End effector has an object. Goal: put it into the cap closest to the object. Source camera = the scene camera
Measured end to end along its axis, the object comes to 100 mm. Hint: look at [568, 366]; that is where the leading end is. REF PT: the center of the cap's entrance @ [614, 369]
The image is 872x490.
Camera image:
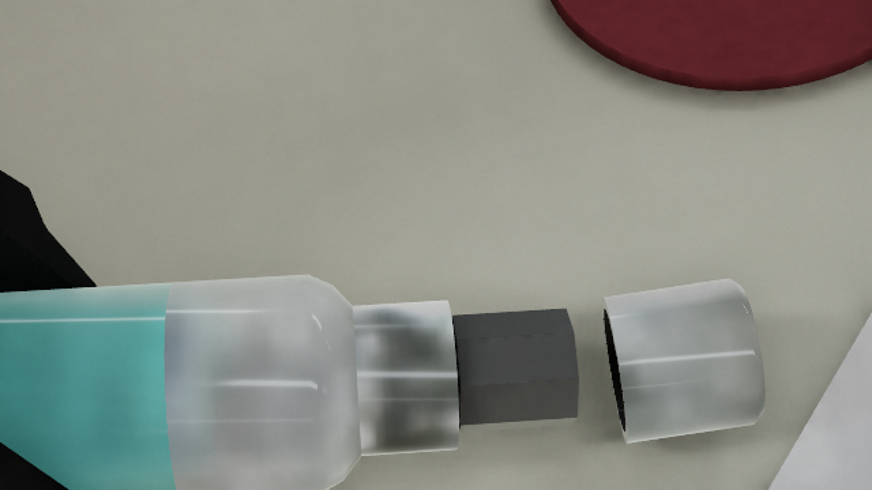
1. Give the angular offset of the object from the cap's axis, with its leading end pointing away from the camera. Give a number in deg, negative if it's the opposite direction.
+7
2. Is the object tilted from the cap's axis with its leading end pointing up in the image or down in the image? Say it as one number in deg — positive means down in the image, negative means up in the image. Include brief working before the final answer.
Leading end at [568, 366]
50 mm back along its center line: [270, 385]
If it were straight, that would be at [277, 410]
The difference has a component of 24.9 px up in the image
At about 5.97 px/mm, that's 24.9 / 5.97 = 4.2 mm
Its rear end leans asin(4.2 / 50) = 5° that way, so its leading end points down in the image
=> +5
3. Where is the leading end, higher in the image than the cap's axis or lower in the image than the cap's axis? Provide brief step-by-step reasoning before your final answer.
Leading end at [568, 366], cap at [614, 369]
Gap along the axis ≈ 7.7 mm
Pushed straight in, it lands at [614, 359]
Its miss has a component of 10.0 px up in the image
Scale that way ≈ 5.94 px/mm
Offset = 10.0 / 5.94 = 1.7 mm
=> Higher
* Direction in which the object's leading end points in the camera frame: [1.00, -0.06, 0.07]
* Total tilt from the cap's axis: 9°
